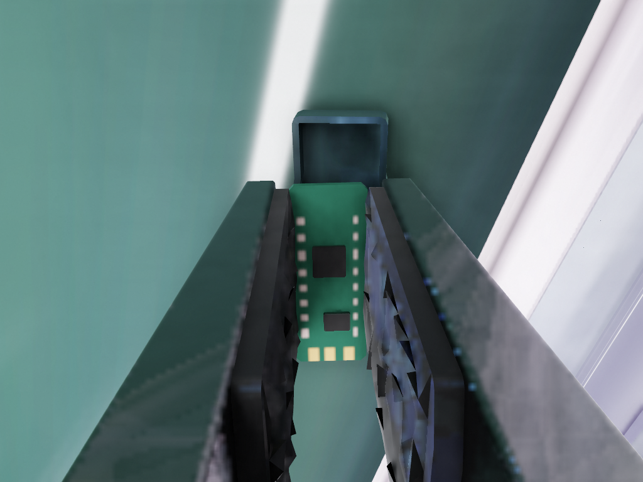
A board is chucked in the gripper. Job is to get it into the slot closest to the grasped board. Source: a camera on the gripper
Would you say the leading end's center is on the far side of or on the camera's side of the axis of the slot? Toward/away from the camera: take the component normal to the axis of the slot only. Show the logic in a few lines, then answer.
Leading end at (329, 275), slot at (340, 212)
Gap along the axis ≈ 14.8 mm
Pushed straight in, it lands at (339, 230)
Its miss has a component of 17.5 px away from the camera
Scale that way ≈ 5.2 px/mm
Offset = 17.5 / 5.2 = 3.4 mm
Final answer: Far side
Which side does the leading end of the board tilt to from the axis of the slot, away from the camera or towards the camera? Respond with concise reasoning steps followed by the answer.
If it were straight, the board would be seen about 33° from end-on
It's seen about 26° from end-on
Its back end leans 33 - 26 = 7° towards the camera, so its leading end points away from the camera
Final answer: Away
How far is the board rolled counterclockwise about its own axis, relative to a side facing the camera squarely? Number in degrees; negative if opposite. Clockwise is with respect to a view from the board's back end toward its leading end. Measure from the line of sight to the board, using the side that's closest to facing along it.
-2
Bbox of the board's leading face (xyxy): [287, 181, 366, 357]
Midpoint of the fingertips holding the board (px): (329, 263)
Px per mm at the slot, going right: 5.9
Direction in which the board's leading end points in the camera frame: [-0.01, -0.38, 0.93]
